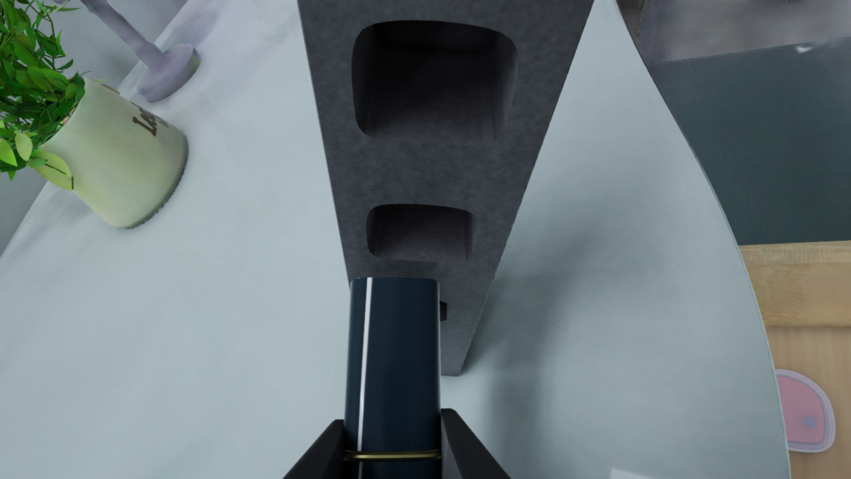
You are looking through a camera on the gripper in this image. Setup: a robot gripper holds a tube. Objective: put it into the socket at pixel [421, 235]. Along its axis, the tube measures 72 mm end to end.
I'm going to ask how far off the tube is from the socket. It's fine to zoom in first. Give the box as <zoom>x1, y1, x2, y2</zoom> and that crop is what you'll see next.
<zoom>190, 109, 560, 479</zoom>
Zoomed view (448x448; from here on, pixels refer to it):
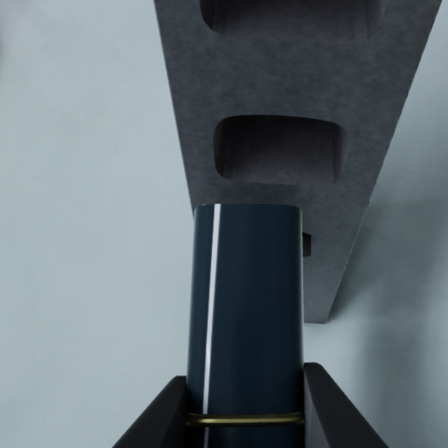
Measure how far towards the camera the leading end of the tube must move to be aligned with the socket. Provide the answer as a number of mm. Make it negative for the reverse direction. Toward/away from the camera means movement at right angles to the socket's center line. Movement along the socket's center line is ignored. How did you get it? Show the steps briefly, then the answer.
Leading end at (248, 213), socket at (280, 152)
Gap along the axis ≈ 6.1 mm
Pushed straight in, it lands at (250, 186)
Its miss has a component of 36.0 px away from the camera
Scale that way ≈ 2.7 px/mm
Offset = 36.0 / 2.7 = 13.3 mm
So: 13.3
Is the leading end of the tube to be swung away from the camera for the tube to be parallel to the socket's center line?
Yes
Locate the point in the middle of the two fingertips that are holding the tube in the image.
(246, 396)
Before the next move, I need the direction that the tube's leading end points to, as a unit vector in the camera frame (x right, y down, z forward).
[0.00, -0.95, 0.33]
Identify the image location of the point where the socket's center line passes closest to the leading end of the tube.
(278, 180)
